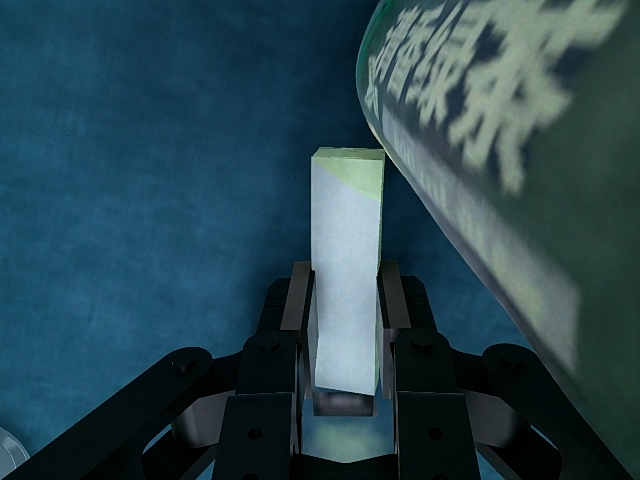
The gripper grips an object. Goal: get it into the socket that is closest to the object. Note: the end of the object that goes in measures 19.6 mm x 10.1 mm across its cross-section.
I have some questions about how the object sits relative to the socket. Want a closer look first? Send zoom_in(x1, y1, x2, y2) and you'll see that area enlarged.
zoom_in(160, 90, 550, 480)
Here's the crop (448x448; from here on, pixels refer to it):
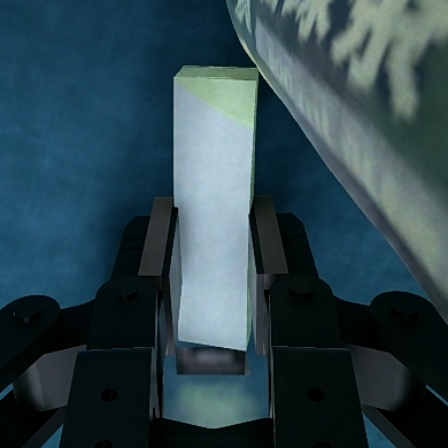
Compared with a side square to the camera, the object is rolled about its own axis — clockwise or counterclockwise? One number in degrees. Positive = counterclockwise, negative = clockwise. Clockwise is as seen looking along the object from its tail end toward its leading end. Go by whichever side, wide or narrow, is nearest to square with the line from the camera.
-13
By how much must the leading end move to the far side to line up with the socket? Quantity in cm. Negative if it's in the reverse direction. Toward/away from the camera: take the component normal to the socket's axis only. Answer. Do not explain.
0.51
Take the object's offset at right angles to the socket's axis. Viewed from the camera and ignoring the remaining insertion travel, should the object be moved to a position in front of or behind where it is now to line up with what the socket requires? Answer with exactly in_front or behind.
behind
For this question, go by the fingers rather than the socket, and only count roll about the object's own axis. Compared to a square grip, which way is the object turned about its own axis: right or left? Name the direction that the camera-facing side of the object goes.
Left
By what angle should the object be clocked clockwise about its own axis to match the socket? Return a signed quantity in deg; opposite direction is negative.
-15
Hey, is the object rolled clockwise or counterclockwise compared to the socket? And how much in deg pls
15° clockwise
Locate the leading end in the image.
[215, 336]
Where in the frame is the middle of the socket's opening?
[211, 360]
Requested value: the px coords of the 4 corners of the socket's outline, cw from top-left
[175, 347], [246, 347], [250, 375], [174, 375]
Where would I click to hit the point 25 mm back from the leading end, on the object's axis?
[215, 258]
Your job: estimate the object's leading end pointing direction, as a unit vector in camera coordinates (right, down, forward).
[0.01, 0.93, 0.36]
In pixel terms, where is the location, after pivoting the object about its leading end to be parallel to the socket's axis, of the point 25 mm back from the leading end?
[216, 258]
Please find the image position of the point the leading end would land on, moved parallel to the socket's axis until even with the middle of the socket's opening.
[214, 372]
